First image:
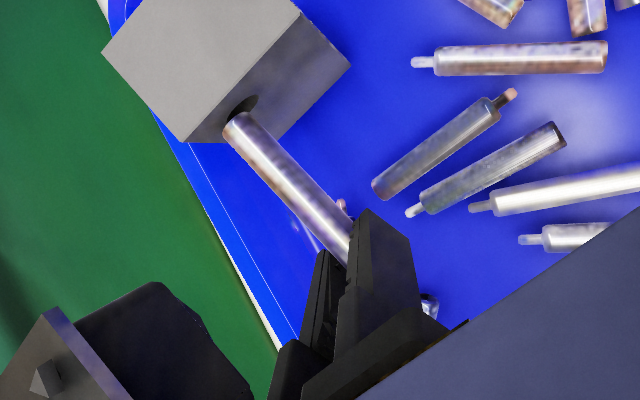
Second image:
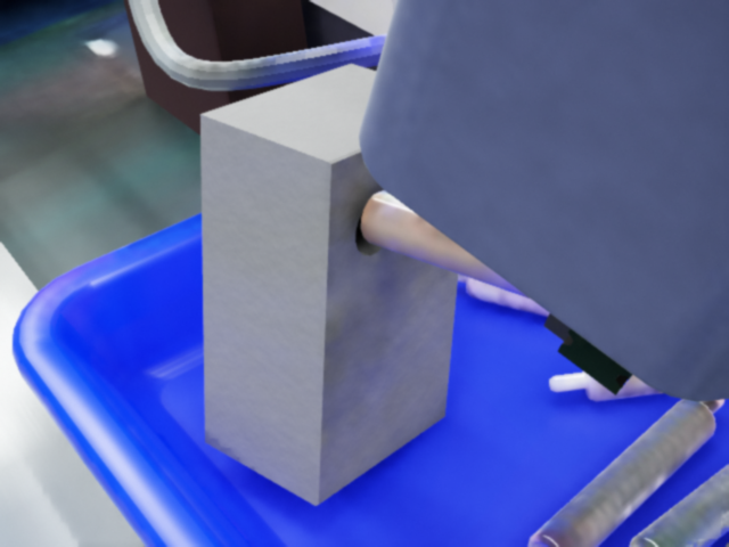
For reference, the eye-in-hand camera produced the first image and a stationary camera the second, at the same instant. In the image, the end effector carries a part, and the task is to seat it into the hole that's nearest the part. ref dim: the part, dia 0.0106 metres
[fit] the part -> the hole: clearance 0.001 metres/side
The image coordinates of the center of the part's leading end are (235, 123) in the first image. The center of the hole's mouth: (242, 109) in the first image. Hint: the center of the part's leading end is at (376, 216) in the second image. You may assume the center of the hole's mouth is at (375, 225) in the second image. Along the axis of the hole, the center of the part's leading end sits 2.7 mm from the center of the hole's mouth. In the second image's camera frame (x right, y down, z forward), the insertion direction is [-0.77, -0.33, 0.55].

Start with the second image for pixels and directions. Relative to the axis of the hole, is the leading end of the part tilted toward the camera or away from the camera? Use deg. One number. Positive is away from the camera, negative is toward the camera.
-1
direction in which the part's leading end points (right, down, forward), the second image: [-0.79, -0.29, 0.54]

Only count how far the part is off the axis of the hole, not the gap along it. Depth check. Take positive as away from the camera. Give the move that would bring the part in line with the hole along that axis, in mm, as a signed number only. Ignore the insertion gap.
+5.3

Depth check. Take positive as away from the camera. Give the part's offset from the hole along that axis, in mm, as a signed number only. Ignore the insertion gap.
-5.3
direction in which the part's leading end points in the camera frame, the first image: [-0.68, -0.72, 0.11]
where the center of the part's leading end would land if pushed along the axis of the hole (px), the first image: (229, 117)
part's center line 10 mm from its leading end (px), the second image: (417, 229)
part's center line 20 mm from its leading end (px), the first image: (280, 171)
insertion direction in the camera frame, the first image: [-0.67, -0.74, 0.07]
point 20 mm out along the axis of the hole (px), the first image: (286, 157)
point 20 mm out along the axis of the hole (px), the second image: (456, 257)
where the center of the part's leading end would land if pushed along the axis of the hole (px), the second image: (365, 212)

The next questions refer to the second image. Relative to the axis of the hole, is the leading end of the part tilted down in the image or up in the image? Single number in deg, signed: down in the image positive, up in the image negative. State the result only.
+3

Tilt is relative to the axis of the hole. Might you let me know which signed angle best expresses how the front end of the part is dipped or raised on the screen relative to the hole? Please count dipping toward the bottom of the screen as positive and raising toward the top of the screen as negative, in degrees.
+3°

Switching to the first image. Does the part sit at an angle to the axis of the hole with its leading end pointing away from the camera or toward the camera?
away
